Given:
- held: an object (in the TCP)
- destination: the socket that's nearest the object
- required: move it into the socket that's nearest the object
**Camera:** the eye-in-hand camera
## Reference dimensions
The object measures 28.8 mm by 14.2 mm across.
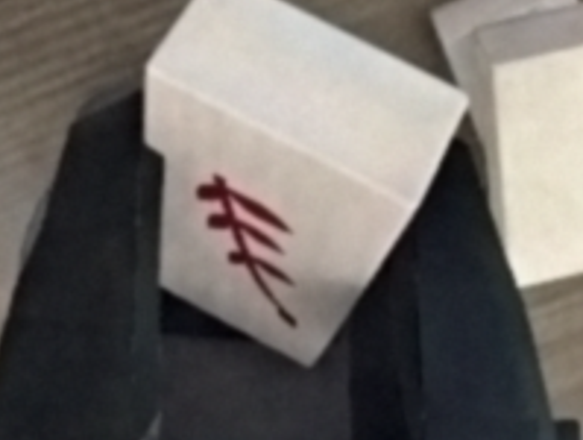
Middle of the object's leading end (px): [247, 283]
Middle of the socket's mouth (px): [234, 282]
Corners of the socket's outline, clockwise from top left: [130, 219], [340, 233], [341, 344], [121, 331]
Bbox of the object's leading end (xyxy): [139, 200, 353, 369]
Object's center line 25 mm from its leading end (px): [267, 221]
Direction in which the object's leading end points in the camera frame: [-0.06, 0.52, 0.85]
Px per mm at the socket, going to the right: 6.7
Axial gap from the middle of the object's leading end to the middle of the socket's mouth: 1.7 mm
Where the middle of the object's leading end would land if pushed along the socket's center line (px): [246, 287]

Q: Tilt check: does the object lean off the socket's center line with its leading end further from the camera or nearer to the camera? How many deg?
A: 1° further

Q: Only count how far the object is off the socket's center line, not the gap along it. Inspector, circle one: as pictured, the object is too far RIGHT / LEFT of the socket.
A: Right

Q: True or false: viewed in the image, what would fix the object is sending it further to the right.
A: False

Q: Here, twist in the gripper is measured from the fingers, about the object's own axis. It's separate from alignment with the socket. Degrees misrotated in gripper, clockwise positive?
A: +27°

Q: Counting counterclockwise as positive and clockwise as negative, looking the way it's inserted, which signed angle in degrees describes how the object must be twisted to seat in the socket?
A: 27°

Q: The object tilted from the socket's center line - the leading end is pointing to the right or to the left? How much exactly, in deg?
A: 0°
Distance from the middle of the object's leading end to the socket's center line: 2.0 mm
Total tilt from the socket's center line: 1°
